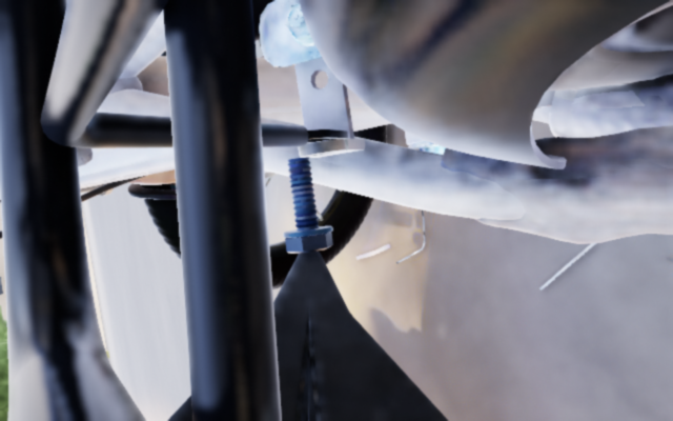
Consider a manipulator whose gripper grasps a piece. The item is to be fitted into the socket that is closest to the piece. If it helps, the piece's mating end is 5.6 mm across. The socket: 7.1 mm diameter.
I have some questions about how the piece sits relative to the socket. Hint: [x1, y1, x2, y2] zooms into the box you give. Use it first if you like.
[210, 140, 360, 290]
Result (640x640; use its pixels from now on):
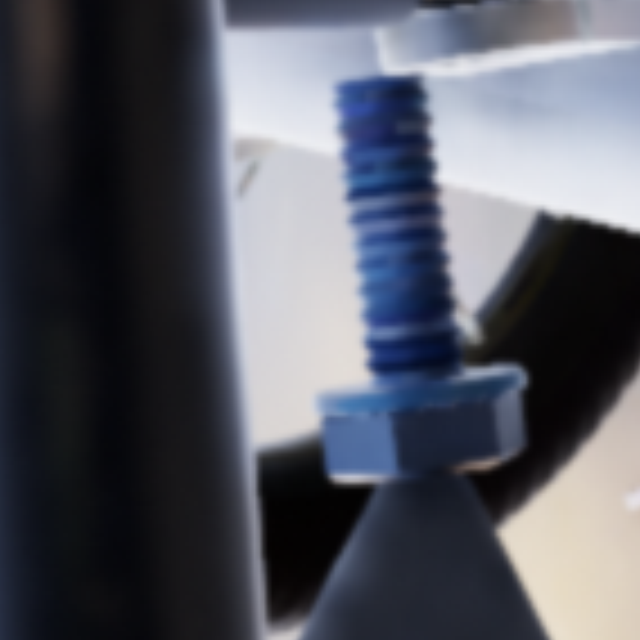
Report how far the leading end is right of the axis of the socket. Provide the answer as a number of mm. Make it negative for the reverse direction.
-6.2
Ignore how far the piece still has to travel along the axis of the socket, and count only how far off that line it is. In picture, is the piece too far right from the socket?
No
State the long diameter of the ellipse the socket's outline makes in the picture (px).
120
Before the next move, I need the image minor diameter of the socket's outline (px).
8
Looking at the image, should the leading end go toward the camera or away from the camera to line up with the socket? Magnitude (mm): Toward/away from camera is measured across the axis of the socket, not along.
Unclear from this view: probably between 2.0 mm away and 20.0 mm away. A closer look or another angle would help.
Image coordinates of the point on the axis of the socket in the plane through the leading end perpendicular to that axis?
(485, 75)
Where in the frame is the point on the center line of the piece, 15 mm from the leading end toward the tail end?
(412, 344)
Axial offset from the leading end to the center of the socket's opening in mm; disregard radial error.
1.0 mm
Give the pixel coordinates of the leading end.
(377, 79)
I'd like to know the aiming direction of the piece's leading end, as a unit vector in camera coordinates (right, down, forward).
[-0.13, -0.99, -0.04]
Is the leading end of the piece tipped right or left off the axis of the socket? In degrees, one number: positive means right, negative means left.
0
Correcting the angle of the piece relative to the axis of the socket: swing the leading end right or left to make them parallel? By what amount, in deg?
0°
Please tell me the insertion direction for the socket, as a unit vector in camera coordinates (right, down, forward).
[-0.14, -0.99, -0.03]
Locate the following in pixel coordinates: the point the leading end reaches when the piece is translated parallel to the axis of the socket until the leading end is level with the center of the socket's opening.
(374, 61)
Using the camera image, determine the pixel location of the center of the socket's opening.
(483, 58)
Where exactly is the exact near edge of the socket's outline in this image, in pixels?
(484, 54)
